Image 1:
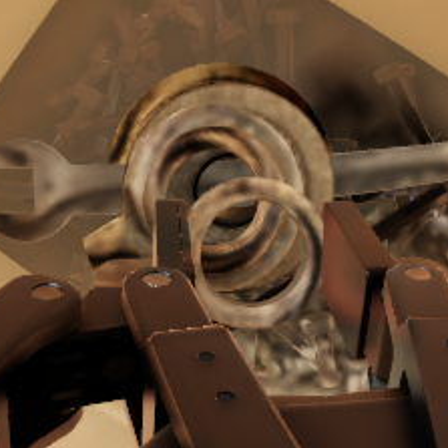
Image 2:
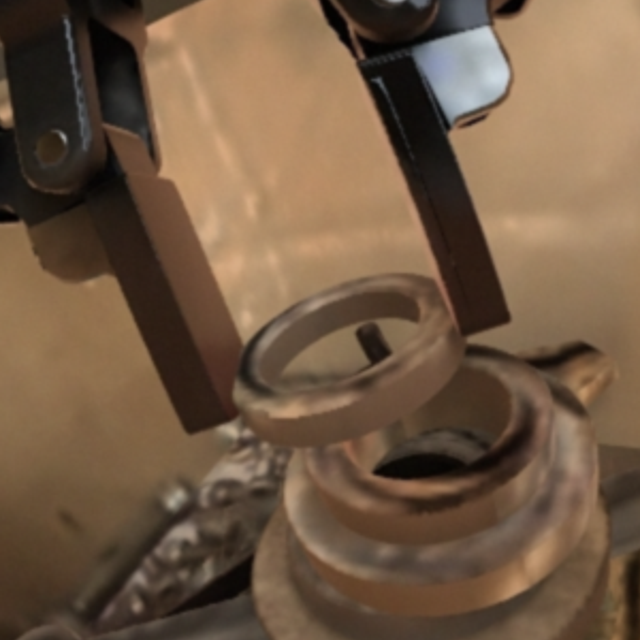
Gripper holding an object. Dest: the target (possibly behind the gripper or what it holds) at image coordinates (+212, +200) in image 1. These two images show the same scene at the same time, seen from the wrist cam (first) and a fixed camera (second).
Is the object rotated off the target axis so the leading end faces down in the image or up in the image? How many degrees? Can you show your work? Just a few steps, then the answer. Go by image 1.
Leading end at (250, 251)
10 mm back along its center line: (257, 257)
If it were straight, that would be at (254, 257)
The difference has a component of 0.4 px up in the image
At about 4.34 px/mm, that's 0.4 / 4.34 = 0.1 mm
Its rear end leans asin(0.1 / 10) = 1° that way, so its leading end points down in the image
So: Down, 1°
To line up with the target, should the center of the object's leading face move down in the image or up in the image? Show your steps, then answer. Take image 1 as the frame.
Leading end at (250, 251), target at (212, 200)
Gap along the axis ≈ 3.2 mm
Pushed straight on, it lands at (249, 250)
Its miss has a component of 49.7 px down in the image
Scale that way ≈ 4.06 px/mm
Offset = 49.7 / 4.06 = 12.2 mm
So: Up
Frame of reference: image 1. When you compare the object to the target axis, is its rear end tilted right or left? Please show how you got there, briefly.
Leading end at (250, 251)
10 mm back along its center line: (257, 257)
If it were straight, that would be at (254, 257)
The difference has a component of 3.1 px right
At about 4.43 px/mm, that's 3.1 / 4.43 = 0.7 mm
Its rear end leans asin(0.7 / 10) = 4° that way, so its leading end points left
So: Right
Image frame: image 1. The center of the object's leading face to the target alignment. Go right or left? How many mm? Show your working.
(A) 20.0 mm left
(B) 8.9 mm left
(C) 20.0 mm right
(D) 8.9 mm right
Leading end at (250, 251), target at (212, 200)
Gap along the axis ≈ 3.2 mm
Pushed straight on, it lands at (249, 250)
Its miss has a component of 36.8 px right
Scale that way ≈ 4.13 px/mm
Offset = 36.8 / 4.13 = 8.9 mm
So: B
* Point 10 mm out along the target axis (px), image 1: (214, 203)
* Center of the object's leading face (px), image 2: (350, 364)
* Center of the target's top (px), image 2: (426, 410)
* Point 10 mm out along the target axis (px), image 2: (409, 348)
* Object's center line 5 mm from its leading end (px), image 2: (338, 337)
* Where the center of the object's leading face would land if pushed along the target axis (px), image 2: (356, 382)
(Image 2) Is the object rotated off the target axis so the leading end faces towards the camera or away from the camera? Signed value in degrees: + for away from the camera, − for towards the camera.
0
